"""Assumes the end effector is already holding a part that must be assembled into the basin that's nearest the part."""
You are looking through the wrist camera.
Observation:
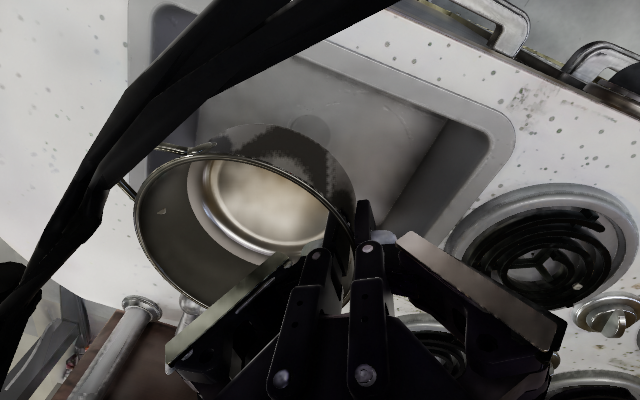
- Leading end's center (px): [275, 196]
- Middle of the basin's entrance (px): [297, 175]
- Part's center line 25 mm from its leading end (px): [264, 218]
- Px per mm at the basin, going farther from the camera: 1.1
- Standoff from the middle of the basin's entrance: 19 mm
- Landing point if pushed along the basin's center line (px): [281, 182]
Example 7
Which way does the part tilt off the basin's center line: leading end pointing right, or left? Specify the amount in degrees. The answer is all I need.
4° right
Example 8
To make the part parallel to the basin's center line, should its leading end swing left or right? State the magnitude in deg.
4° left
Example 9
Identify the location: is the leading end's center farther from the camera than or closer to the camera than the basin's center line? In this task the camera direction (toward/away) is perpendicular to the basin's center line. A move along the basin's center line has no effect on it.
Farther
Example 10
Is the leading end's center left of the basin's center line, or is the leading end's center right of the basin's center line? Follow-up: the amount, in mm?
10 mm left
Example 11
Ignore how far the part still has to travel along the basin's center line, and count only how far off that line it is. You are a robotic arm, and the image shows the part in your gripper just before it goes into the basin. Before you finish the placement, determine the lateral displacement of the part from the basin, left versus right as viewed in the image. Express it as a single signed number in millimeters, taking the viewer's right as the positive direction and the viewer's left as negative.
-10 mm
